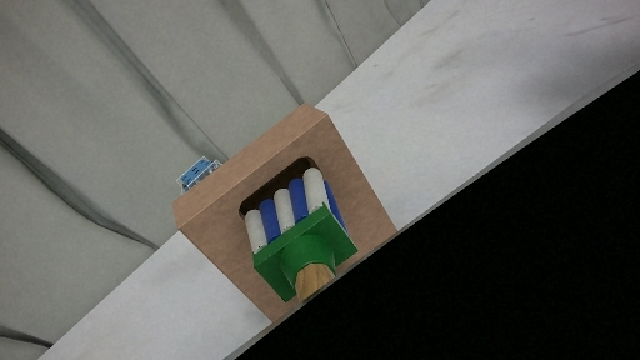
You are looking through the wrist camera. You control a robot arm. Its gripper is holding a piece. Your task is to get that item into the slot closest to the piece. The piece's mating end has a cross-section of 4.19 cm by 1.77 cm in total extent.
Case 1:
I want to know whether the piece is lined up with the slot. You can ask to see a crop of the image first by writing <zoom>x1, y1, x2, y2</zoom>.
<zoom>200, 130, 430, 360</zoom>
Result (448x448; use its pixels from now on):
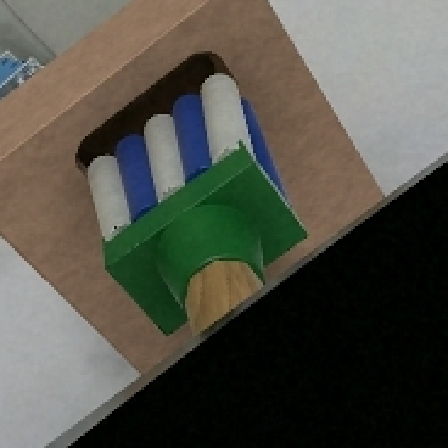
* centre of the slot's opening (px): [159, 124]
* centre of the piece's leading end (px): [170, 141]
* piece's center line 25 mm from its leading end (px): [185, 185]
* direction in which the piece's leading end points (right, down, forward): [-0.20, -0.32, 0.93]
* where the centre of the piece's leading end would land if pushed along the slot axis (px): [163, 133]
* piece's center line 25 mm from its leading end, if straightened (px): [208, 186]
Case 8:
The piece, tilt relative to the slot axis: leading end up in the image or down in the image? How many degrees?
down, 2 degrees
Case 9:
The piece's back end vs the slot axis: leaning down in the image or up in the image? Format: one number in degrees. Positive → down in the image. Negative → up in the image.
-2
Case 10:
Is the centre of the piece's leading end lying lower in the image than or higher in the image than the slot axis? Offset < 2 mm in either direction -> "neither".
lower
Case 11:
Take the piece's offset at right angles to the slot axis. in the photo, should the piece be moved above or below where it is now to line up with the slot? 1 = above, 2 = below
1
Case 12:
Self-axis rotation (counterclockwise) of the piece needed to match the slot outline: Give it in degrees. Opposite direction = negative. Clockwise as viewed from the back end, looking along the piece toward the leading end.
-1
